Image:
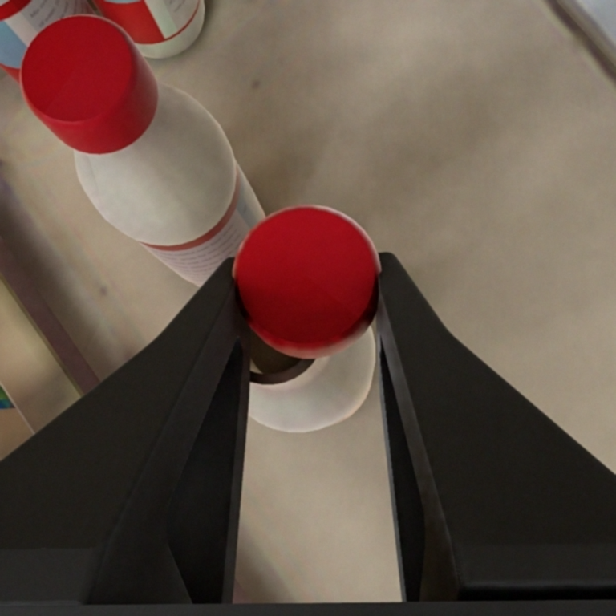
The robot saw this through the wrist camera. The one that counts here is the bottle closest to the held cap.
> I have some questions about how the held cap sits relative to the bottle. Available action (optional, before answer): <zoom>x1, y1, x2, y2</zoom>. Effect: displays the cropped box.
<zoom>140, 120, 450, 430</zoom>
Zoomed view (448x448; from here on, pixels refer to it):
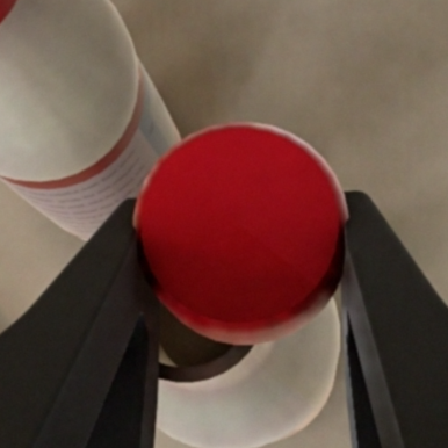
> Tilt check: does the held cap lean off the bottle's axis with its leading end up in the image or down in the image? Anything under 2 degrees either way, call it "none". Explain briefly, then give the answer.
Leading end at (246, 245)
10 mm back along its center line: (241, 231)
If it were straight, that would be at (240, 230)
The difference has a component of 0.5 px down in the image
At about 8.49 px/mm, that's 0.5 / 8.49 = 0.1 mm
Its tail end leans asin(0.1 / 10) = 1° that way, so its leading end points up in the image
Final answer: none
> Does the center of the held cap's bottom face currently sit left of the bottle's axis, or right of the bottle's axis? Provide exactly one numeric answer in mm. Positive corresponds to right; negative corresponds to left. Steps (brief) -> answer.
Leading end at (246, 245), bottle at (185, 299)
Gap along the axis ≈ 3.2 mm
Pushed straight on, it lands at (248, 249)
Its miss has a component of 62.6 px right
Scale that way ≈ 7.77 px/mm
Offset = 62.6 / 7.77 = 8.1 mm
Final answer: 8.1
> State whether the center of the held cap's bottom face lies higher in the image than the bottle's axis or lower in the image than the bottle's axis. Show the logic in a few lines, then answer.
Leading end at (246, 245), bottle at (185, 299)
Gap along the axis ≈ 3.2 mm
Pushed straight on, it lands at (248, 249)
Its miss has a component of 49.8 px up in the image
Scale that way ≈ 7.73 px/mm
Offset = 49.8 / 7.73 = 6.4 mm
Final answer: Higher
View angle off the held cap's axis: 10 degrees
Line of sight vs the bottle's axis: 10 degrees
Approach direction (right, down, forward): [0.08, 0.14, 0.99]
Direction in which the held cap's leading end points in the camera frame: [0.06, 0.14, 0.99]
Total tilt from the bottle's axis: 1 degree
